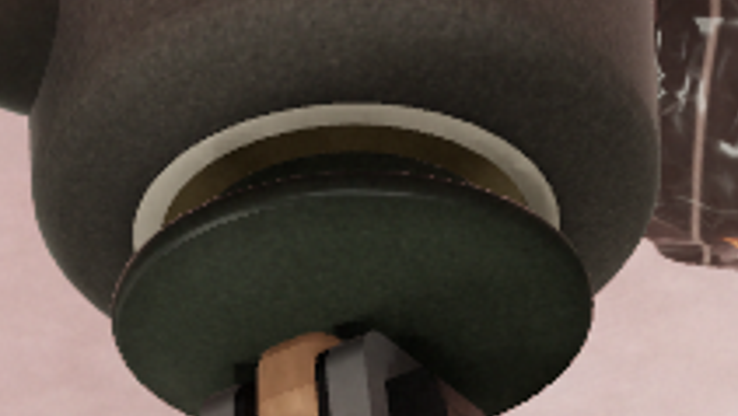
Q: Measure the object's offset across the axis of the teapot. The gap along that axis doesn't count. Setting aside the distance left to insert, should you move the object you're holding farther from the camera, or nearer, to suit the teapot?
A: Farther
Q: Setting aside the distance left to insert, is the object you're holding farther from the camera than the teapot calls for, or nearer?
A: Nearer
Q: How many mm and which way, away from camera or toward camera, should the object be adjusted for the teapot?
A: 4 mm away from the camera.
